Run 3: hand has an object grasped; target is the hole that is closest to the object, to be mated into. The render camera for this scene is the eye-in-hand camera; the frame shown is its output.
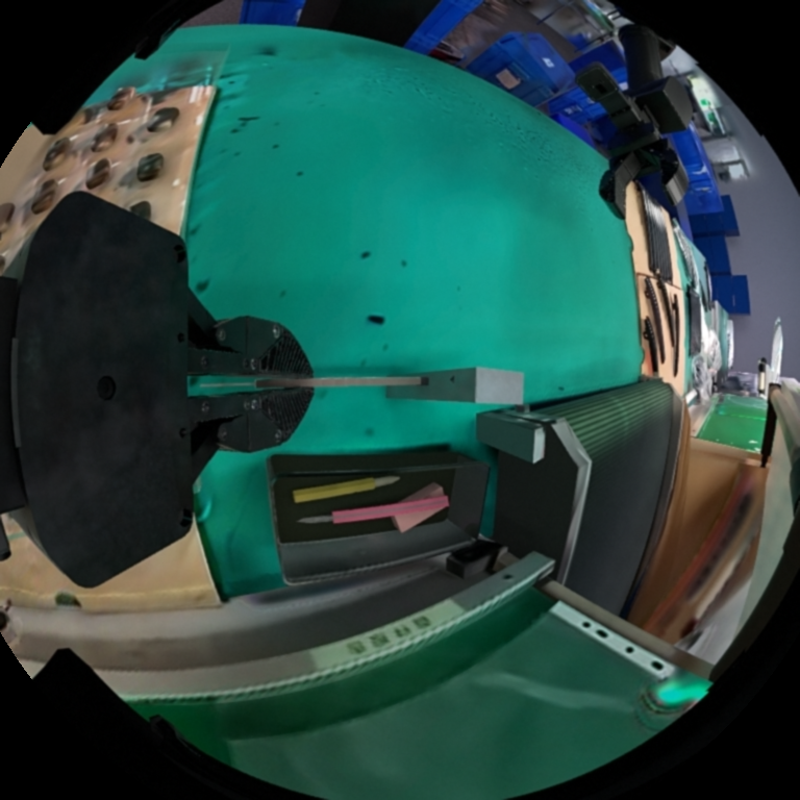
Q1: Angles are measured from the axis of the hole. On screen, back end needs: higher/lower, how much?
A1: Higher, 3.8°
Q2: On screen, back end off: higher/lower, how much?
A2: Lower, 3.8°
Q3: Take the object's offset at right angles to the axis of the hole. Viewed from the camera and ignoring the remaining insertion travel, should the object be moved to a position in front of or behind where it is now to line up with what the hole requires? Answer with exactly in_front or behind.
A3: in_front
